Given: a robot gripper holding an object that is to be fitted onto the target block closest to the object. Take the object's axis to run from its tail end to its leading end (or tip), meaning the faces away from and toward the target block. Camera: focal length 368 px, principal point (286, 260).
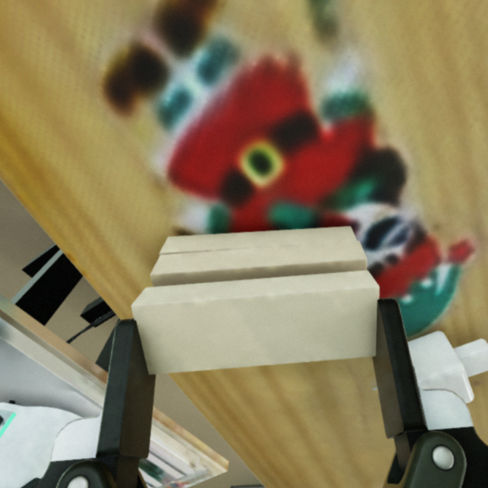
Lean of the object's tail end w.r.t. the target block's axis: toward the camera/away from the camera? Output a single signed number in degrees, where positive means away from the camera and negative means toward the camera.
-12

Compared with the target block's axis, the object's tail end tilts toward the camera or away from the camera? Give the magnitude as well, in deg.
12 degrees toward

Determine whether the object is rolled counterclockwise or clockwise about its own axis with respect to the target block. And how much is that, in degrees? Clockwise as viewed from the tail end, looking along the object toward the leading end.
0 degrees

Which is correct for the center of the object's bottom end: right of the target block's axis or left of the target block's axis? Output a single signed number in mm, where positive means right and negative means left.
0

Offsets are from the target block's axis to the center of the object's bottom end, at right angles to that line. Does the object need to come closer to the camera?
Yes.

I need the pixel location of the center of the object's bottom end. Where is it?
(260, 311)

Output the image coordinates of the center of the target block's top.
(261, 295)

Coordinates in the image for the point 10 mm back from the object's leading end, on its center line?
(259, 325)

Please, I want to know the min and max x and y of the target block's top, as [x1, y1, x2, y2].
[147, 257, 368, 328]

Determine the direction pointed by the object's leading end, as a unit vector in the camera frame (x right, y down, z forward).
[-0.04, -0.32, 0.95]

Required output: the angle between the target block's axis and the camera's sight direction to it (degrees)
36

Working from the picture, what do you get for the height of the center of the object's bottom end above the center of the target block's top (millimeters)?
7

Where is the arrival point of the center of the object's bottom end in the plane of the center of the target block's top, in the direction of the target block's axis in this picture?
(261, 300)

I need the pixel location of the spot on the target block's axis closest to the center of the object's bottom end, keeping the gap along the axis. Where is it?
(261, 306)
